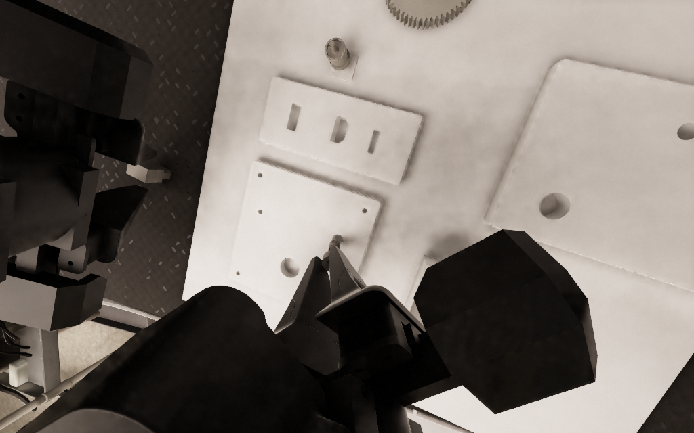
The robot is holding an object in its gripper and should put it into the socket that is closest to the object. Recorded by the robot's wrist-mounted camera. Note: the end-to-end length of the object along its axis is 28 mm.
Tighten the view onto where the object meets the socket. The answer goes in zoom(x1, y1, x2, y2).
zoom(280, 190, 380, 290)
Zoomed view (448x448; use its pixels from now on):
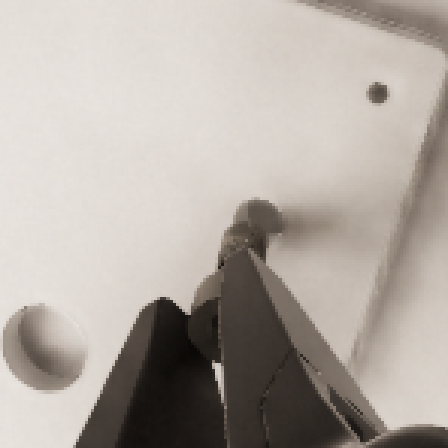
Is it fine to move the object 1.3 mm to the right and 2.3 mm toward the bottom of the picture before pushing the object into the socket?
Not yet. That move goes the wrong way. Swing the object's tail end 10° to the left and 14° toward the top of the picture, pivoting on its leading end. Shift the object 1.3 mm to the right and 2.3 mm toward the top of the picture. Then guide it straight in.
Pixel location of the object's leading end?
[245, 240]
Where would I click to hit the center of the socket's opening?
[258, 223]
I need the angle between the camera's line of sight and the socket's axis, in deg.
21
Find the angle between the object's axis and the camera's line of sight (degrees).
29
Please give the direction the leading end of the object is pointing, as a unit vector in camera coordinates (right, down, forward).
[0.05, -0.39, 0.92]
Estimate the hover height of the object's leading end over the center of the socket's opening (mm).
3.9
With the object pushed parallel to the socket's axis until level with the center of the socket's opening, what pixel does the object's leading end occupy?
[251, 235]
